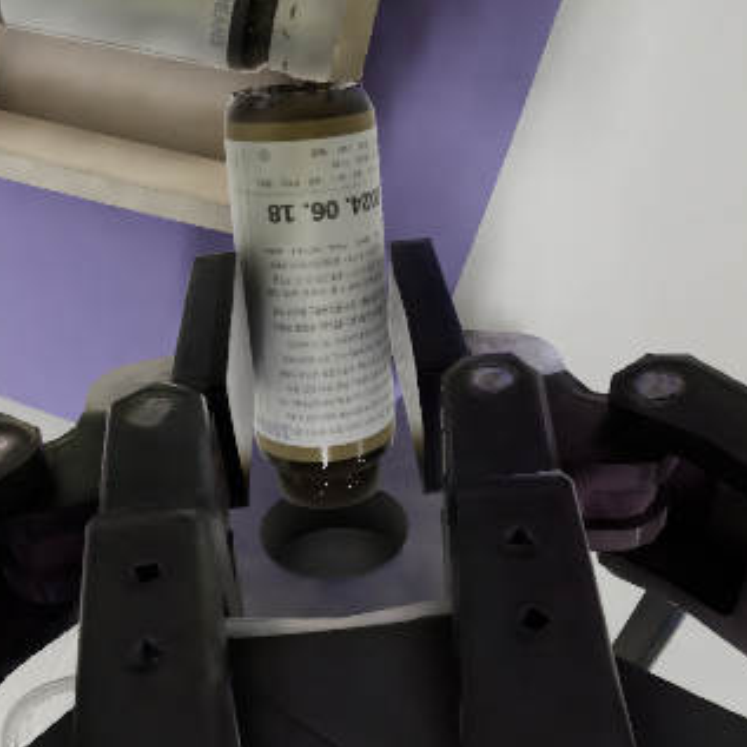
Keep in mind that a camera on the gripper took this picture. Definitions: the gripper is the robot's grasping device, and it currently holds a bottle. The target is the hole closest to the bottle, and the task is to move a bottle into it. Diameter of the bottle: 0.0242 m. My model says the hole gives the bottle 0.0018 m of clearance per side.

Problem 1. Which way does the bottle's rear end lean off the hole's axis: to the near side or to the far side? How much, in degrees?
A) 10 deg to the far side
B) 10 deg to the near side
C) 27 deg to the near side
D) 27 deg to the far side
A
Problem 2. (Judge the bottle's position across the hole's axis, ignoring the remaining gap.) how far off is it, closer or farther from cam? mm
closer, 1.8 mm
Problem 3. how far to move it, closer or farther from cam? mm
farther, 1.8 mm
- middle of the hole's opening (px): (334, 527)
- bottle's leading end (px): (329, 482)
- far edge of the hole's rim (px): (330, 482)
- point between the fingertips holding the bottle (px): (314, 299)
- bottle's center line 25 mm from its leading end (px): (318, 354)
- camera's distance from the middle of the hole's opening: 17.4 cm
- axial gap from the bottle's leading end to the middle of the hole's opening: 12.7 mm
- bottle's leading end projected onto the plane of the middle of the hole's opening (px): (334, 534)
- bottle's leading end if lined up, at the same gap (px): (329, 476)
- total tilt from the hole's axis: 10 deg
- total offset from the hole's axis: 1.8 mm
